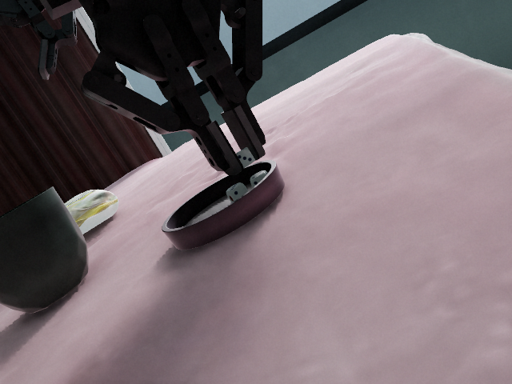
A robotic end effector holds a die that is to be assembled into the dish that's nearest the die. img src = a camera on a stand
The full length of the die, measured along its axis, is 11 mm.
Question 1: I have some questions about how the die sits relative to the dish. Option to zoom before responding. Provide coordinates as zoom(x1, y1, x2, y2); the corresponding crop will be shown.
zoom(130, 40, 380, 290)
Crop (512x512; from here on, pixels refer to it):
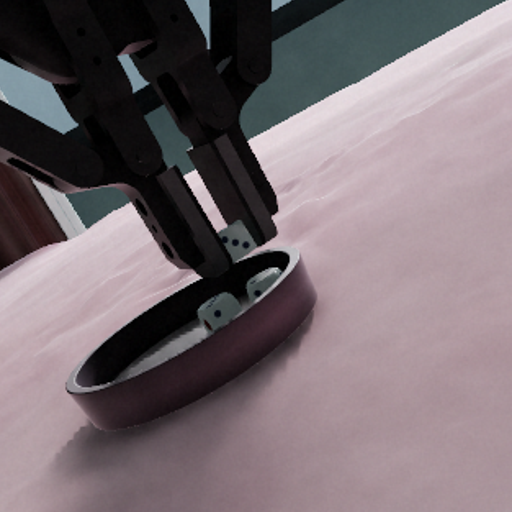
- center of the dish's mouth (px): (181, 315)
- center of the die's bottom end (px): (243, 255)
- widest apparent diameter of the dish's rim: 247 px
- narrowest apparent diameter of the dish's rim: 52 px
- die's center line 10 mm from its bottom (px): (227, 229)
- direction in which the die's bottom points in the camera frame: [0.54, 0.83, 0.13]
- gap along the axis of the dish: 0.004 m
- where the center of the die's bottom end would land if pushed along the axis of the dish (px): (249, 265)
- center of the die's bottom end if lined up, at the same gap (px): (175, 305)

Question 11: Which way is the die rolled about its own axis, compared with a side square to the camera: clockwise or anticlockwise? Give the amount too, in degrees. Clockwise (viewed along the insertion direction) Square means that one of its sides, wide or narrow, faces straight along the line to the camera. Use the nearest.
clockwise, 0.2°

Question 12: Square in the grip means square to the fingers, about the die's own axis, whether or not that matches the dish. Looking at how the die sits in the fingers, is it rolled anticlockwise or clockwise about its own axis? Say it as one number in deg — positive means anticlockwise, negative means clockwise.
-19.9

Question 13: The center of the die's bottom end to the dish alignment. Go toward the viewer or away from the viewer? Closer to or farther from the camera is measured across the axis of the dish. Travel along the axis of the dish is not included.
toward
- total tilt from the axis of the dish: 7.1°
